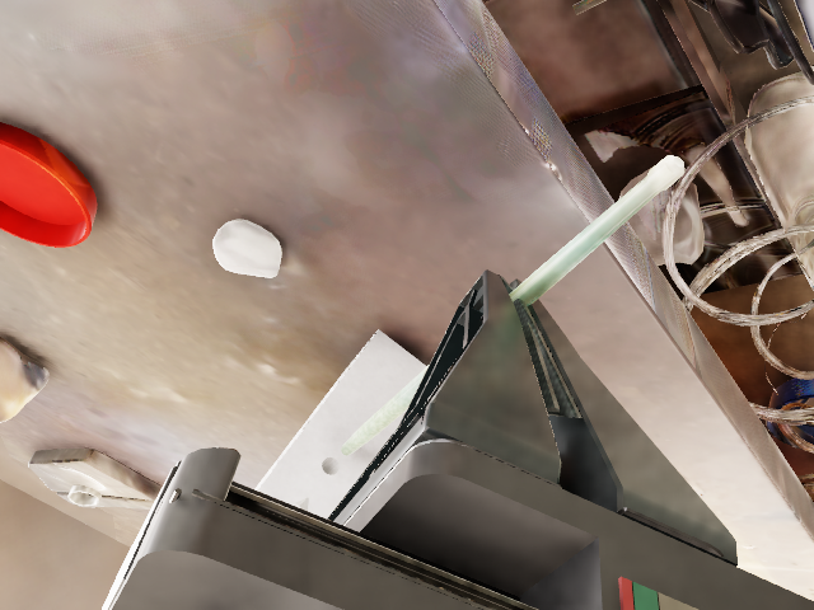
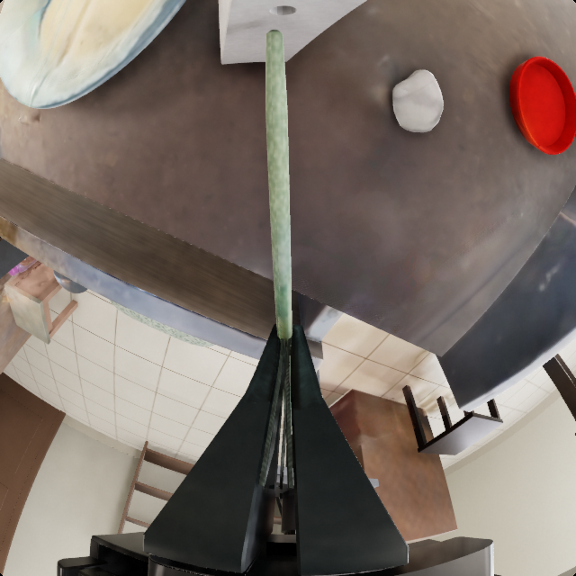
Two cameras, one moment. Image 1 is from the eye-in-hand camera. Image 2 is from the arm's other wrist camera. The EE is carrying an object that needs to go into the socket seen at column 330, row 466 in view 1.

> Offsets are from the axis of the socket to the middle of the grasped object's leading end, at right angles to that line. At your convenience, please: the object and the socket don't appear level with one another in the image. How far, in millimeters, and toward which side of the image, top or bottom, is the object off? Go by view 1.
Toward the top, 4.7 mm
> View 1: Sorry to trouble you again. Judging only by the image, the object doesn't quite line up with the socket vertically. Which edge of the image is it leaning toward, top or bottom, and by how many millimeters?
Top, 4.7 mm
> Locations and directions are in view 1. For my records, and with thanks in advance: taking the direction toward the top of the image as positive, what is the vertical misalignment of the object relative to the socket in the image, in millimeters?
+4.7 mm
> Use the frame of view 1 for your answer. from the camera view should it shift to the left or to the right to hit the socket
to the left
